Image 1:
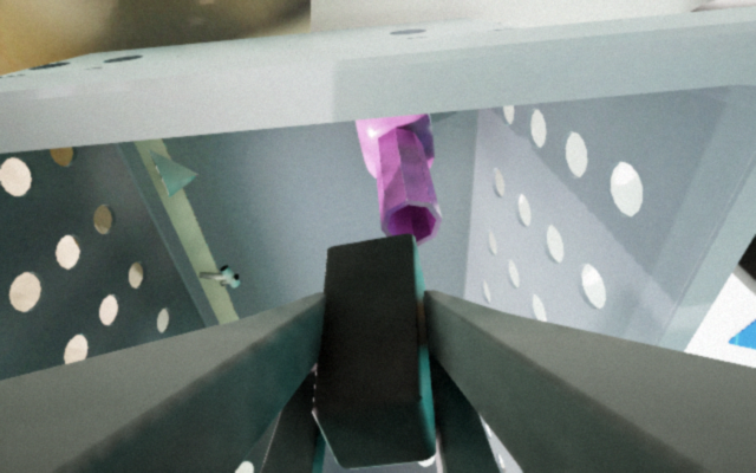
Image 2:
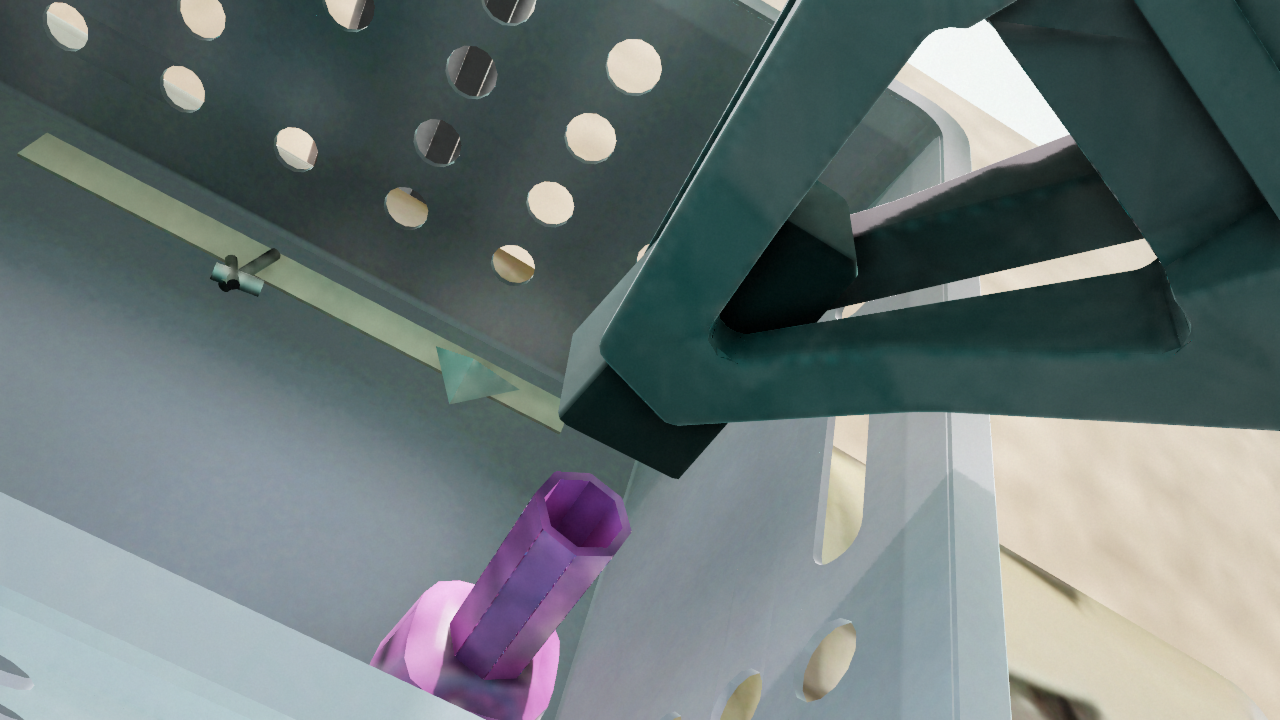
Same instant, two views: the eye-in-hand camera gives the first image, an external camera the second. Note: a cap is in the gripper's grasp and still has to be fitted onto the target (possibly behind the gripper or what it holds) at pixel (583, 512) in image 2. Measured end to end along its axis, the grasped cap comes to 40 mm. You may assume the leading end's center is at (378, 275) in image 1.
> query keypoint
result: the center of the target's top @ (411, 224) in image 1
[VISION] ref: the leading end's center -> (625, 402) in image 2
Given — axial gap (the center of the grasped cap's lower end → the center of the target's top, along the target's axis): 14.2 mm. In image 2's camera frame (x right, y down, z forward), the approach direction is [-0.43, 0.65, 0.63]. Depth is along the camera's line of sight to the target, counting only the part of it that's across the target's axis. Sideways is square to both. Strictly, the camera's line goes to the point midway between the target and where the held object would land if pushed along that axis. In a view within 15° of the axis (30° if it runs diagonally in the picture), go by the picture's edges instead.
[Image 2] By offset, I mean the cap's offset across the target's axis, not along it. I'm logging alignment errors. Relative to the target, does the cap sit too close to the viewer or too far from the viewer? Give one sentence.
It sits too far from the viewer.

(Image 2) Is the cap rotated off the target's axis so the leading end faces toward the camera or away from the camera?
toward

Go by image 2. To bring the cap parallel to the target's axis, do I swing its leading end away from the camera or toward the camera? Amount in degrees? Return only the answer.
away, 4°

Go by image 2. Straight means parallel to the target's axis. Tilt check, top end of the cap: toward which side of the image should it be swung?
Left

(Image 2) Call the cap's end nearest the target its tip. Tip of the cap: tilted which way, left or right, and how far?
6° to the left
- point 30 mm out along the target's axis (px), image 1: (428, 319)
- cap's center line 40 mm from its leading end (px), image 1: (376, 440)
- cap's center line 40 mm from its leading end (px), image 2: (805, 201)
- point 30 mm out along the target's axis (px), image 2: (680, 379)
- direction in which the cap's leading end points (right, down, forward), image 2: [-0.54, 0.62, 0.57]
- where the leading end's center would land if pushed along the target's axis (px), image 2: (585, 461)
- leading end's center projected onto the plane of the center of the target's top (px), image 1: (375, 235)

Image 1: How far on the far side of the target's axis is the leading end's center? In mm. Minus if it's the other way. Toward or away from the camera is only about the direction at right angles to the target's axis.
2

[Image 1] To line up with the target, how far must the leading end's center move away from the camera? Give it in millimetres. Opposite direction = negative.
-2
